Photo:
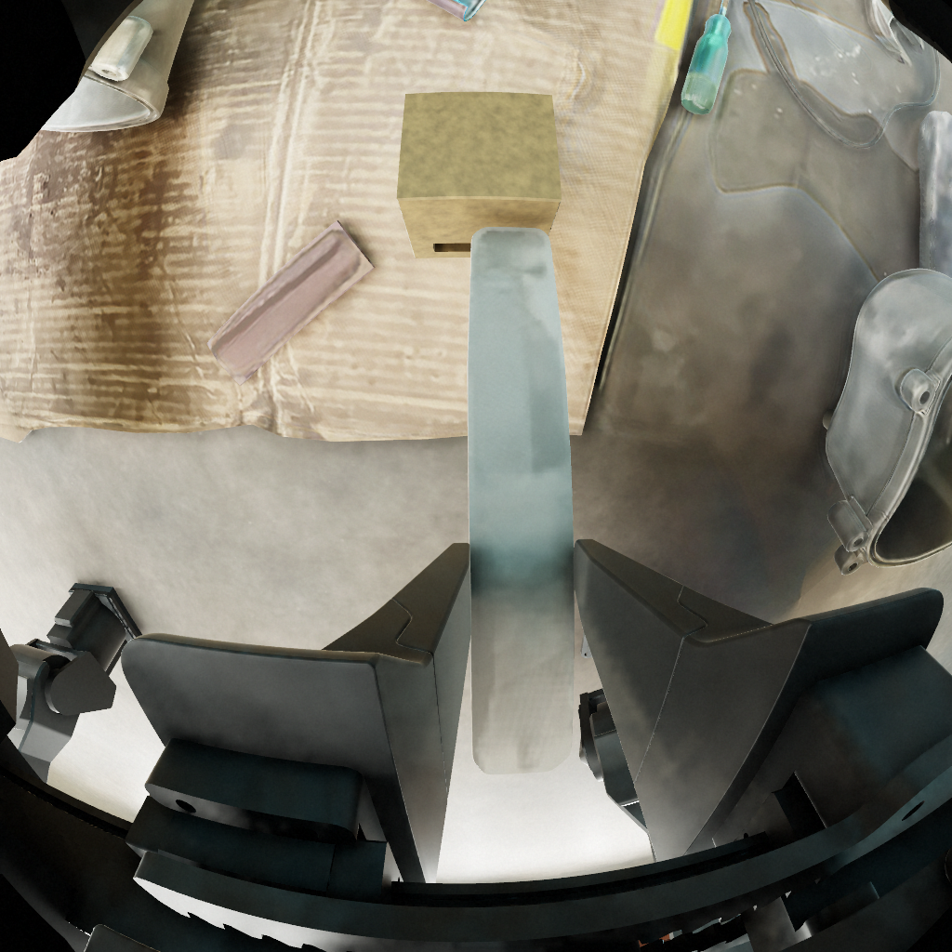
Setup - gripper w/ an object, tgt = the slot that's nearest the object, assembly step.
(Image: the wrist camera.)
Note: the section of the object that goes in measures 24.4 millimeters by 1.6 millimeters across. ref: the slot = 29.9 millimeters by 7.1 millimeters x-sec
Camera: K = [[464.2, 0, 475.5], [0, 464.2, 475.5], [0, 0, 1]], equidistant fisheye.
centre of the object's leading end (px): [511, 228]
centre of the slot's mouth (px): [477, 247]
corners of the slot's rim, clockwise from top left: [432, 243], [522, 243], [520, 252], [433, 252]
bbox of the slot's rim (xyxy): [432, 243, 522, 252]
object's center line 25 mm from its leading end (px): [515, 298]
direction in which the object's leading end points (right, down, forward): [-0.01, -0.99, 0.14]
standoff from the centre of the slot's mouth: 0.28 cm
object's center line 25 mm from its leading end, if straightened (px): [512, 305]
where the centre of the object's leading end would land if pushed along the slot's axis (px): [511, 220]
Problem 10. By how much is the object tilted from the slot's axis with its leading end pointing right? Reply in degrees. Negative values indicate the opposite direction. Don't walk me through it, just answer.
-1
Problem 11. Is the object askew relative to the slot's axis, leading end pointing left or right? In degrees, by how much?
1° left
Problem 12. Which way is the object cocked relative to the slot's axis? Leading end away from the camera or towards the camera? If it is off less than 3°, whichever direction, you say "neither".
away
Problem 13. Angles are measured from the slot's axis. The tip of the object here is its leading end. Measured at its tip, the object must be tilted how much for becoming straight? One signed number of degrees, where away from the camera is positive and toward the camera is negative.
-11°
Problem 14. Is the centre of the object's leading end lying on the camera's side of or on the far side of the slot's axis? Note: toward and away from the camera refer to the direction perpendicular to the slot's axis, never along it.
camera's side
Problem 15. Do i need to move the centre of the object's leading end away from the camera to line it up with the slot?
yes
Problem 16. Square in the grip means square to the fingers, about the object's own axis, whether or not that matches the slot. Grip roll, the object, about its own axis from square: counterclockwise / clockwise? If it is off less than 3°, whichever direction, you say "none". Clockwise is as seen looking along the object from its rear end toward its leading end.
none
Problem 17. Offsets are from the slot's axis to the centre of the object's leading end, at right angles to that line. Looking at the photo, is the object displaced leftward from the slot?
No
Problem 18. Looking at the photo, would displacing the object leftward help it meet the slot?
Yes
